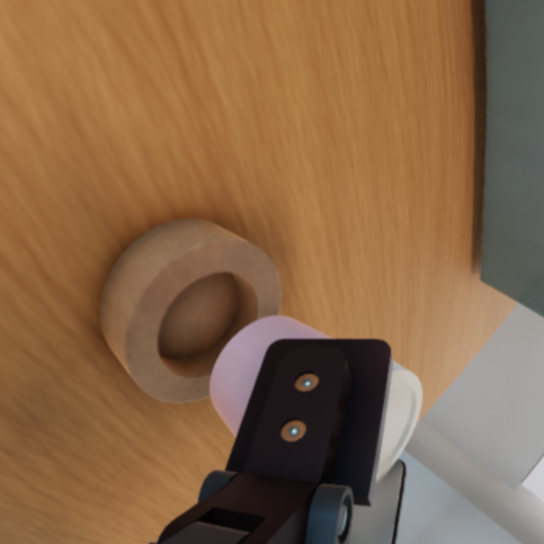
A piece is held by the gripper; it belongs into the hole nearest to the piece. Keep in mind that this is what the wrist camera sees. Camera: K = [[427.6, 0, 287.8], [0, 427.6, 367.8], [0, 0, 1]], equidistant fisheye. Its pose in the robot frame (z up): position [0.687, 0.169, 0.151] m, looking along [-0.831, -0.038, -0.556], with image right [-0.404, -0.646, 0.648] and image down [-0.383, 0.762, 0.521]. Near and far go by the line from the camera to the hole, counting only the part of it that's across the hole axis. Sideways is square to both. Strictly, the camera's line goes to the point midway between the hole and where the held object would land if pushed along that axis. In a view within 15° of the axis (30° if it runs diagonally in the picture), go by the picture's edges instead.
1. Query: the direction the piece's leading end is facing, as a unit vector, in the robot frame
[-0.10, 0.00, -1.00]
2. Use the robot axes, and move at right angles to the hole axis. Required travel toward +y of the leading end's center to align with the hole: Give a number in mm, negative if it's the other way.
0.3
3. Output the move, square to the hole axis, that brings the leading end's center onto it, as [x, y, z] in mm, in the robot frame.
[2.4, 0.3, 0.0]
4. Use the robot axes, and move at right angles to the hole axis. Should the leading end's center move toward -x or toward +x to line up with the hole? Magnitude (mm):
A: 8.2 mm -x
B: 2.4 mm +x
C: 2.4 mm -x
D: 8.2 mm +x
B
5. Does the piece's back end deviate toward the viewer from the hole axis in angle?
Yes
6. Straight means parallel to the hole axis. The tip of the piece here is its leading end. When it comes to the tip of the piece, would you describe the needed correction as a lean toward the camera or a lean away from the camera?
Toward
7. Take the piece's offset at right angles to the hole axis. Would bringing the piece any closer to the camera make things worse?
No
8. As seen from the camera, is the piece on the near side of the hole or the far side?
far
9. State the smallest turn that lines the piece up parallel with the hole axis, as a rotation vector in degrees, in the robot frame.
[0, -6, 0]
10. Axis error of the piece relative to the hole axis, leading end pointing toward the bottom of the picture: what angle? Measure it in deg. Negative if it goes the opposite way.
0
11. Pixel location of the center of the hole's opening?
(210, 327)
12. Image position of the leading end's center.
(262, 371)
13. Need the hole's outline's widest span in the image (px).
119
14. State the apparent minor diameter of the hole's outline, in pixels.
84
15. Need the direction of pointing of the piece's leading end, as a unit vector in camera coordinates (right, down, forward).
[-0.61, -0.48, 0.63]
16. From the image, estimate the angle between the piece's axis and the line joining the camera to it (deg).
48
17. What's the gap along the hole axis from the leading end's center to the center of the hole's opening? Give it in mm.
32.4 mm
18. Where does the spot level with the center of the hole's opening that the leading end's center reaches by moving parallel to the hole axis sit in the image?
(214, 329)
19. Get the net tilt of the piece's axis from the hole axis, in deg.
6
